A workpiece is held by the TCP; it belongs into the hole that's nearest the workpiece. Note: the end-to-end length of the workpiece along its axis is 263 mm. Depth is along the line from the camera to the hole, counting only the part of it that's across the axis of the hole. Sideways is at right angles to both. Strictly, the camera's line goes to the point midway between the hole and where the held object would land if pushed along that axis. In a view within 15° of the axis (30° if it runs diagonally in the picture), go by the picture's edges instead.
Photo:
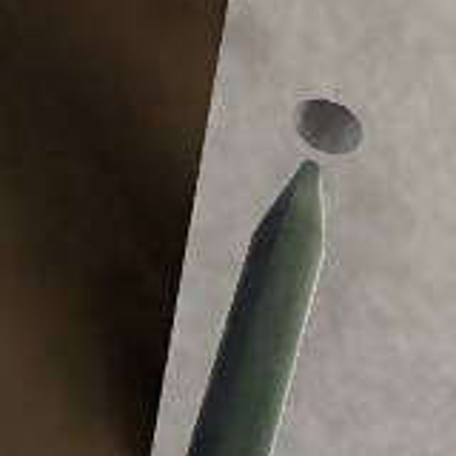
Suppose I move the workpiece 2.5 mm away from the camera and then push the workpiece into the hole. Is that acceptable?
Not yet. Tilt the workpiece's back end 6° left and 5° away from the camera, pivoting on its leading end. Then make that move, and slide it straight in.
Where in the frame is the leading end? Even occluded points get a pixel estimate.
(309, 168)
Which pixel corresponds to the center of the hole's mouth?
(327, 126)
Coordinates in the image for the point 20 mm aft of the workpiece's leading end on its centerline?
(261, 340)
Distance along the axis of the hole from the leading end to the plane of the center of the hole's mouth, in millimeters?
7.4 mm
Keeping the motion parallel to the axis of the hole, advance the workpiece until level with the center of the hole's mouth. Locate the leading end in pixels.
(336, 109)
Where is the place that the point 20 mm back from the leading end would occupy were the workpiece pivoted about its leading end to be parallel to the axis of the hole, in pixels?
(231, 345)
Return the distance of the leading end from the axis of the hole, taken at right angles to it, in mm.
2.5 mm
